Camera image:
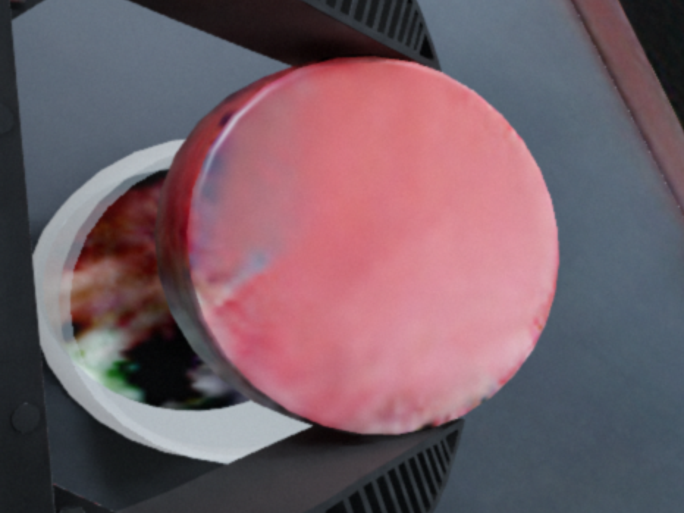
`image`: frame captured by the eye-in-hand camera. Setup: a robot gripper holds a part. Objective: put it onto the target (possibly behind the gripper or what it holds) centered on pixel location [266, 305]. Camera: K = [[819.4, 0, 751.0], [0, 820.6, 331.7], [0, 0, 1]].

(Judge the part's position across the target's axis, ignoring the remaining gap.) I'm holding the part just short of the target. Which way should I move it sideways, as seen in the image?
Left.
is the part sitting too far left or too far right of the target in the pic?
too far right
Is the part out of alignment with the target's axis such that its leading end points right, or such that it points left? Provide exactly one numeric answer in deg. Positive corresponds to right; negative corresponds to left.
-8
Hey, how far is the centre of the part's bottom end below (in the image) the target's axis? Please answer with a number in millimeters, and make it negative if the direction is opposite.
-11.0
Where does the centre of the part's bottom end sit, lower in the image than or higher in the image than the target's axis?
higher
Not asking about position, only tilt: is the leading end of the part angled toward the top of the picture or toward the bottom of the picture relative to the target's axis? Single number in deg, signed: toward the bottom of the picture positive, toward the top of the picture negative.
0
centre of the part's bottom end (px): [367, 249]
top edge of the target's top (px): [257, 141]
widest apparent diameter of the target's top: 369 px
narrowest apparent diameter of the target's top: 319 px
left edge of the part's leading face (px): [154, 250]
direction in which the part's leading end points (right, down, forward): [-0.76, -0.07, 0.65]
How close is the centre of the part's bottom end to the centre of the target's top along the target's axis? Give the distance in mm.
Hard to tell when looking along the axis: probably 0 to 16 mm. A side view would help.
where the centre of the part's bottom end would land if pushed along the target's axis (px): [353, 249]
